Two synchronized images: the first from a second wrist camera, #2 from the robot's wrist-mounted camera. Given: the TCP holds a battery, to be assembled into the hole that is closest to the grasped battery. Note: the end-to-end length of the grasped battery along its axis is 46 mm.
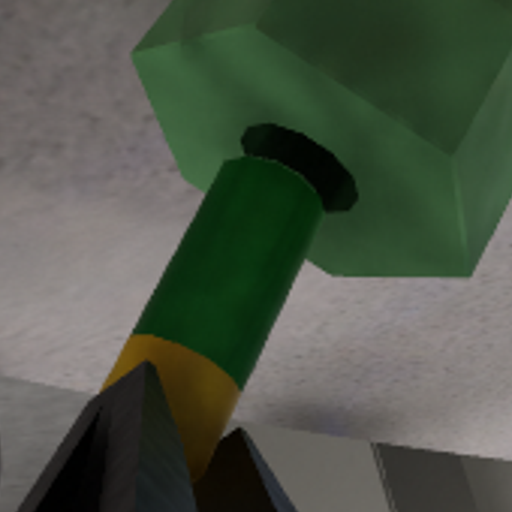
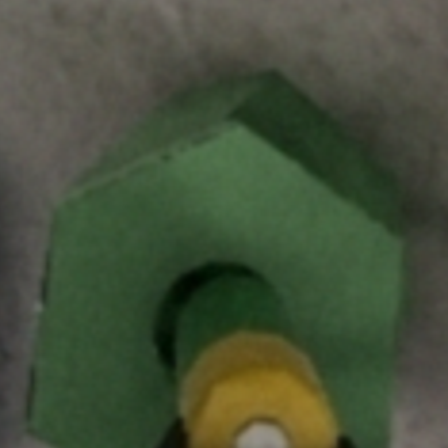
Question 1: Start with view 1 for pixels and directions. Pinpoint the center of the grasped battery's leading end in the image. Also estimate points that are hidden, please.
x=274, y=188
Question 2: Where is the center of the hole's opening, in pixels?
x=298, y=169
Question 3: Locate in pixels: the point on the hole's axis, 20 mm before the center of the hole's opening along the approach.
x=229, y=276
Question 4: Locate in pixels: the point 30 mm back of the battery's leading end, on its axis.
x=185, y=363
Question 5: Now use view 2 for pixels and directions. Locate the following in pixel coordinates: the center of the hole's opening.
x=220, y=332
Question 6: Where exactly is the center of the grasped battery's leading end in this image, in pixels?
x=234, y=333
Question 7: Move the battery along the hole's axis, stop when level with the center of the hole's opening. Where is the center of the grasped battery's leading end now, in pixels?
x=230, y=328
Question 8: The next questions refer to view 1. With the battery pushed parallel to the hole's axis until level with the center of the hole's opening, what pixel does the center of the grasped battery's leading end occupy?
x=290, y=163
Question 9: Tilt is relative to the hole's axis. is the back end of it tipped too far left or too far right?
right
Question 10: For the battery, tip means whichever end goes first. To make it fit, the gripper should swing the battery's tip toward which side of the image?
Right
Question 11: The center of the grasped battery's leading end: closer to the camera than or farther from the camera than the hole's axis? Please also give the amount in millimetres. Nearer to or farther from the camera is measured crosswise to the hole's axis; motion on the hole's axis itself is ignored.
Closer, 0.1 mm
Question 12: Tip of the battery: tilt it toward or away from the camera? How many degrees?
Toward, 4°
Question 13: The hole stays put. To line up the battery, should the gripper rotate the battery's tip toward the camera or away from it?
Rotate the tip 4° toward the camera.
